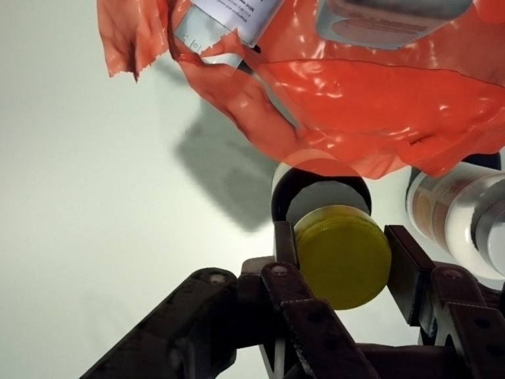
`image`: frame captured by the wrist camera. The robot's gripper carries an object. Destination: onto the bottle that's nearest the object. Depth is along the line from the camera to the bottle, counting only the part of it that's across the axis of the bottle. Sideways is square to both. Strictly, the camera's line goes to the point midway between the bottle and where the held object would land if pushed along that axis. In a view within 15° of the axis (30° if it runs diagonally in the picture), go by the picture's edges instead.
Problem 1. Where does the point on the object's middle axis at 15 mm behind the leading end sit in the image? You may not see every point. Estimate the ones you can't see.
[341, 268]
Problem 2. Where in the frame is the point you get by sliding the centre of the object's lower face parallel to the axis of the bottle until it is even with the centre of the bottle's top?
[332, 243]
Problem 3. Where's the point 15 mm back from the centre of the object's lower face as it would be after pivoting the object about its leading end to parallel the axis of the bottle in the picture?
[340, 261]
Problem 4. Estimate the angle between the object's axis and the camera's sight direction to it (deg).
30 deg
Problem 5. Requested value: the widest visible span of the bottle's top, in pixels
85 px
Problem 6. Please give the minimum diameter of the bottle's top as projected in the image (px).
81 px
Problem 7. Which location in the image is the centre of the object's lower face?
[334, 249]
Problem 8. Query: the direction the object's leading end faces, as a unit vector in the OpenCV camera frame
[0.02, -0.35, 0.94]
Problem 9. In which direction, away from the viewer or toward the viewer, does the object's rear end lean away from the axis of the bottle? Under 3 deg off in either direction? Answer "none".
Away
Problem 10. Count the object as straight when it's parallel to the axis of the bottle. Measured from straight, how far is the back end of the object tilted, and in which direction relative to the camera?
11°, away from the camera
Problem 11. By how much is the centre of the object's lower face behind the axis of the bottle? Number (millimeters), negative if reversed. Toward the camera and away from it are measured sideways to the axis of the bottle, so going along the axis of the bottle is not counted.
+9.4
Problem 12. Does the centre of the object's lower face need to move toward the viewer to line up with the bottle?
Yes
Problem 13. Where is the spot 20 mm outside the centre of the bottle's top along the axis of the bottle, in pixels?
[334, 235]
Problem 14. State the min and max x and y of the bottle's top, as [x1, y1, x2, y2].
[285, 180, 370, 262]
